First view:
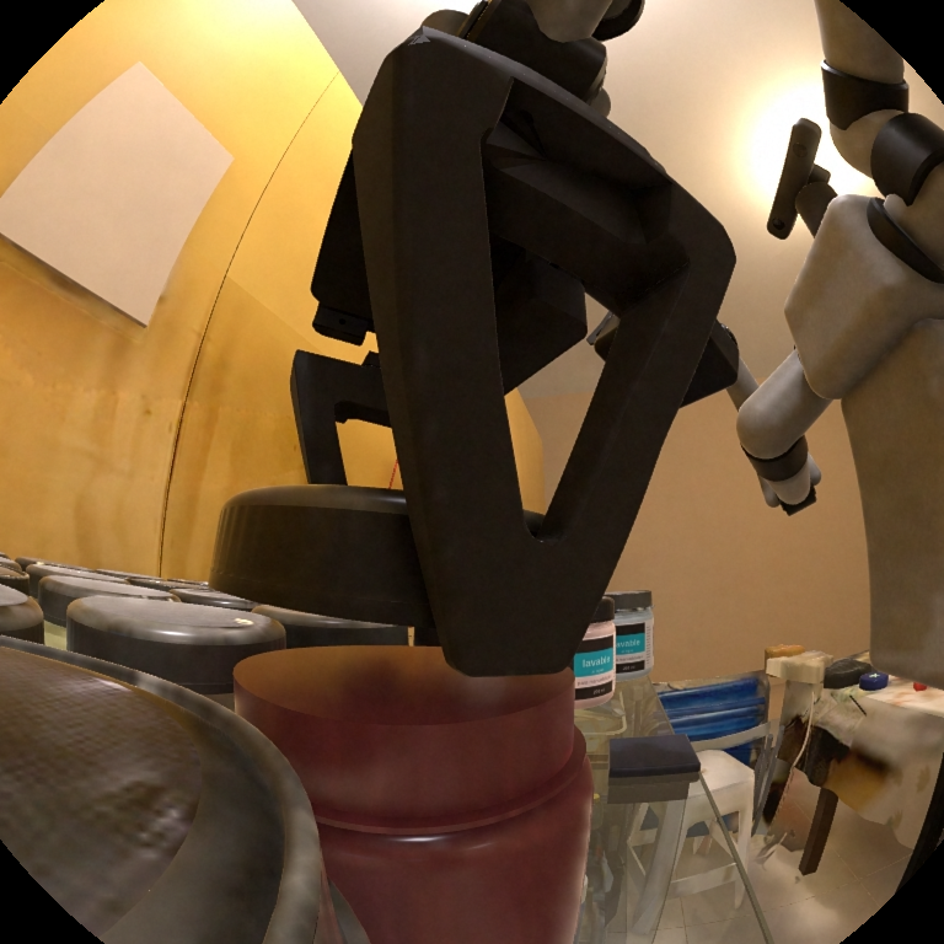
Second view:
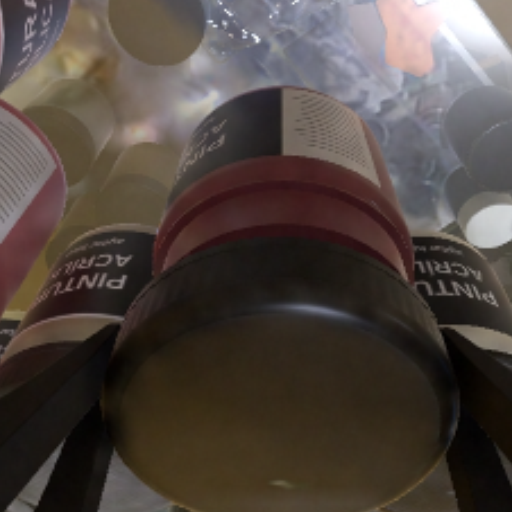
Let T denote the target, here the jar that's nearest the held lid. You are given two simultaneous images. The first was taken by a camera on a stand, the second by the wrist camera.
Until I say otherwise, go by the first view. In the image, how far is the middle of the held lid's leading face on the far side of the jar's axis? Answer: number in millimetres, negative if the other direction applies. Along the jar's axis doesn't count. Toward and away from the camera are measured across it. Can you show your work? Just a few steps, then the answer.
The first view: leading end at (400, 609), jar at (404, 670)
The second view: leading end at (278, 371), jar at (282, 329)
Let g be the gap along the axis, d the offset away from the first view's camera, and s the offset to the right in the first view
s ≈ -0.6 mm
In the first view it looks 11.5 mm out along the axis: 0.98 g + 0.21 d = 11.5
In the second view it looks -1.0 mm across the axis (right is positive): -0.95 d + 0.32 s = -1.0
Solving: g = 11.6 mm, d = 0.9 mm
Final answer: 0.9
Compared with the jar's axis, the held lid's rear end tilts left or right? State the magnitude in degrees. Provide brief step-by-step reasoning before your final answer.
Leading end at (400, 609)
10 mm back along its center line: (404, 556)
If it were straight, that would be at (401, 555)
The difference has a component of 3.9 px right
At about 5.34 px/mm, that's 3.9 / 5.34 = 0.7 mm
Its rear end leans asin(0.7 / 10) = 4° that way, so its leading end points left
Final answer: 4° right
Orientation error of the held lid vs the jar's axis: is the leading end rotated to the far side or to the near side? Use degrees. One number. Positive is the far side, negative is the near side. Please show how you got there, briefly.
If it were straight, the held lid would be seen about 86° from end-on
It's seen about 87° from end-on
Its rear end leans 87 - 86 = 1° to the far side, so its leading end points to the near side
Final answer: -1
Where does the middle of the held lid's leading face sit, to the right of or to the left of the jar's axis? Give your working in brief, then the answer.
Leading end at (400, 609), jar at (404, 670)
Gap along the axis ≈ 11.6 mm
Pushed straight on, it lands at (400, 669)
Its miss has a component of 3.4 px left
Scale that way ≈ 5.43 px/mm
Offset = 3.4 / 5.43 = 0.6 mm
Final answer: left
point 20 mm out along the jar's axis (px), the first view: (404, 564)
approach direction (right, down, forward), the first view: [0.00, 0.96, -0.26]
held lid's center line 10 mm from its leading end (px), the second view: (278, 410)
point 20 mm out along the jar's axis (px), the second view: (283, 405)
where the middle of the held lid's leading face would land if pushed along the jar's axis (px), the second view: (278, 330)
